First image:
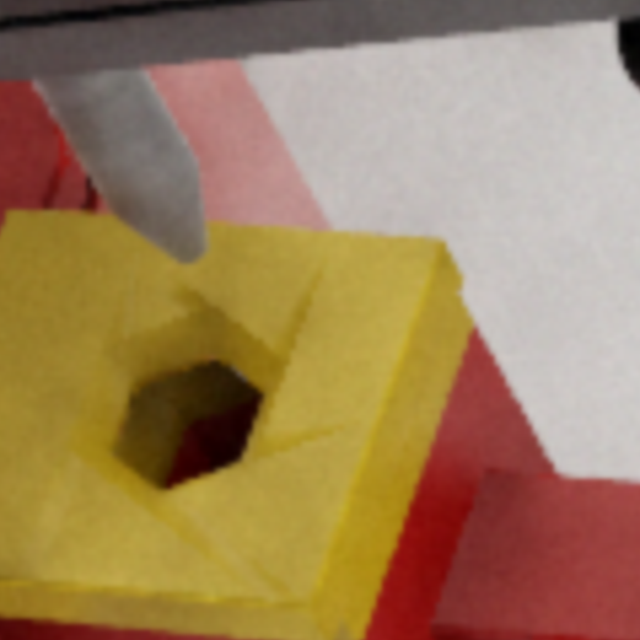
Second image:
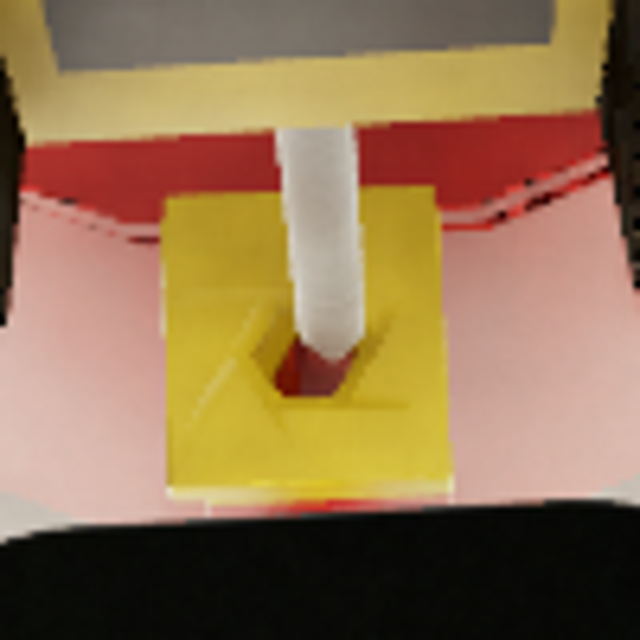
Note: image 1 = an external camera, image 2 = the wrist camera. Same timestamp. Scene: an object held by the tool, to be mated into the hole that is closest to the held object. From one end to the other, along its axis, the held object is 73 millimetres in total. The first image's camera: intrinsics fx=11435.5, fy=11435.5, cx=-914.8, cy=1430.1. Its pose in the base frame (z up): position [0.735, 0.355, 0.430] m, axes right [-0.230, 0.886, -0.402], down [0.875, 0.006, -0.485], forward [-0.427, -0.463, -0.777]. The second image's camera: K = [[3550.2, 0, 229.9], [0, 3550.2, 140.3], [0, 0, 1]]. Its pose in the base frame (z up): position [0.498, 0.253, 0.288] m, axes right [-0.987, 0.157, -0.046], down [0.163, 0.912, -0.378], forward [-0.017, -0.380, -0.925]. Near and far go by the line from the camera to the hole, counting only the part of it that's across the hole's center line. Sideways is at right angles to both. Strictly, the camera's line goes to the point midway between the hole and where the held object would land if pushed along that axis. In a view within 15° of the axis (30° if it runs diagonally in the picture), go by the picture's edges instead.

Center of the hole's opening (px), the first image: (176, 405)
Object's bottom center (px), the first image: (192, 252)
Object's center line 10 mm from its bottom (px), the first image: (108, 109)
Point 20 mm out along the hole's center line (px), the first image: (8, 121)
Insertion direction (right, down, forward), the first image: [0.40, 0.48, 0.78]
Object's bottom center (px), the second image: (333, 349)
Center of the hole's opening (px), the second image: (304, 347)
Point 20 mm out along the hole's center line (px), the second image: (295, 236)
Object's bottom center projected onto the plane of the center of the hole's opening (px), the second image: (336, 393)
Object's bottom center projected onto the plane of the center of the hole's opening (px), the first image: (261, 371)
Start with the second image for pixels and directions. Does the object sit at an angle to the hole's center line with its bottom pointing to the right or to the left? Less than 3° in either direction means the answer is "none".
none
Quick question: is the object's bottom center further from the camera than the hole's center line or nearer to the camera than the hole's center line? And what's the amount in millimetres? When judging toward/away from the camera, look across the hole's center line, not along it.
Nearer, 3.2 mm
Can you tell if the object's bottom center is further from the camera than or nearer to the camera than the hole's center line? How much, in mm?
Nearer, 3.2 mm
